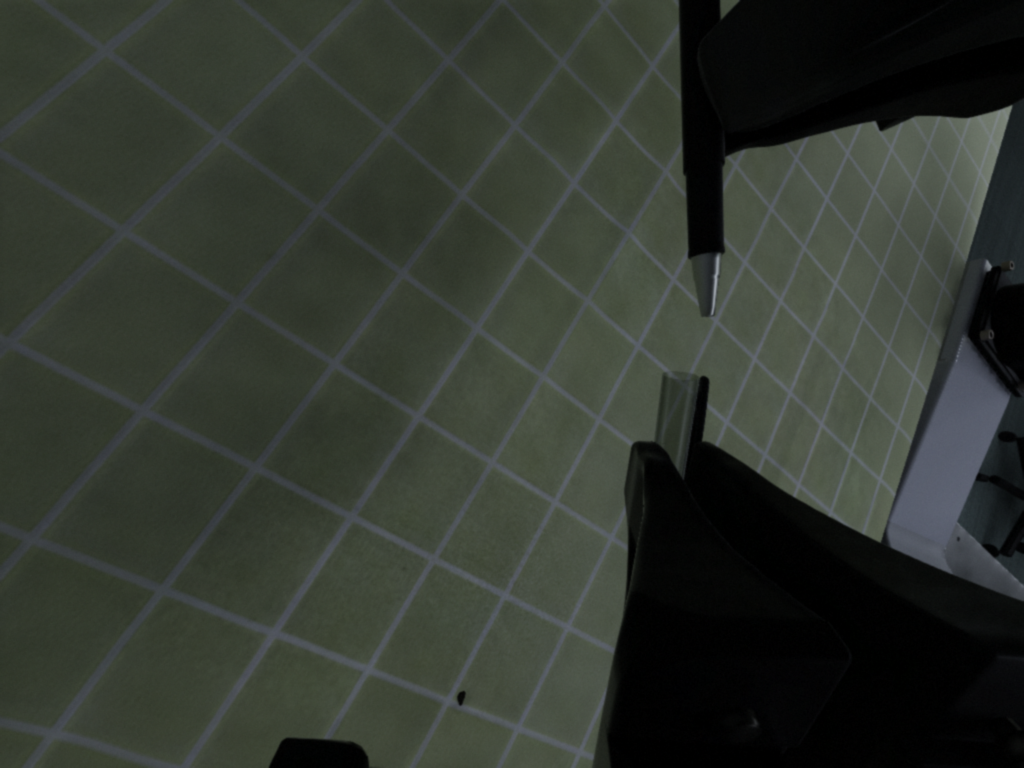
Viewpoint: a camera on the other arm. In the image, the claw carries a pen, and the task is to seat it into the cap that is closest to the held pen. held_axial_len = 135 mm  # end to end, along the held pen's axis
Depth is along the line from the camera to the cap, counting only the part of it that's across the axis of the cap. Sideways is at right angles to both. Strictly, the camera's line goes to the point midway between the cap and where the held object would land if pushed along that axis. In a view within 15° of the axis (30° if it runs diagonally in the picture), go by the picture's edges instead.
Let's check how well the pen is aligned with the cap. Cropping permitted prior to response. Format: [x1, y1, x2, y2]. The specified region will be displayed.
[590, 150, 840, 400]
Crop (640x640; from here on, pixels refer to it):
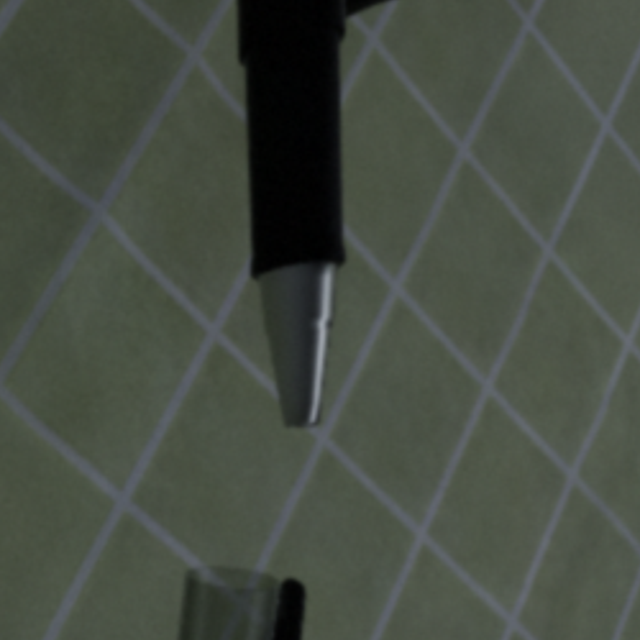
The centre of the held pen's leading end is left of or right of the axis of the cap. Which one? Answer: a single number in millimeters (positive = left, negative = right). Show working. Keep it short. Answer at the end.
Leading end at (301, 426), cap at (232, 577)
Gap along the axis ≈ 17.2 mm
Pushed straight in, it lands at (276, 590)
Its miss has a component of 45.2 px right
Scale that way ≈ 10.14 px/mm
Offset = 45.2 / 10.14 = 4.5 mm
Answer: -4.5
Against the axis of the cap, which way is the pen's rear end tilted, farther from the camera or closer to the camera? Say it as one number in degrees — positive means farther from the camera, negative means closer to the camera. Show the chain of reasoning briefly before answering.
If it were straight, the pen would be seen about 85° from end-on
It's seen about 93° from end-on
Its rear end leans 93 - 85 = 8° farther from the camera, so its leading end points closer to the camera
Answer: 8
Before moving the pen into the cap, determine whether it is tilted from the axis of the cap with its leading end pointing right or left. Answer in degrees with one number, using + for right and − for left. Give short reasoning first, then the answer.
Leading end at (301, 426)
30 mm back along its center line: (293, 119)
If it were straight, that would be at (352, 98)
The difference has a component of 57.1 px left
At about 11.78 px/mm, that's 57.1 / 11.78 = 4.8 mm
Its rear end leans asin(4.8 / 30) = 9° that way, so its leading end points right
Answer: 9
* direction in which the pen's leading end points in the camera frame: [0.07, 0.99, 0.08]
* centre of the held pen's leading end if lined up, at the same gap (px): (254, 421)
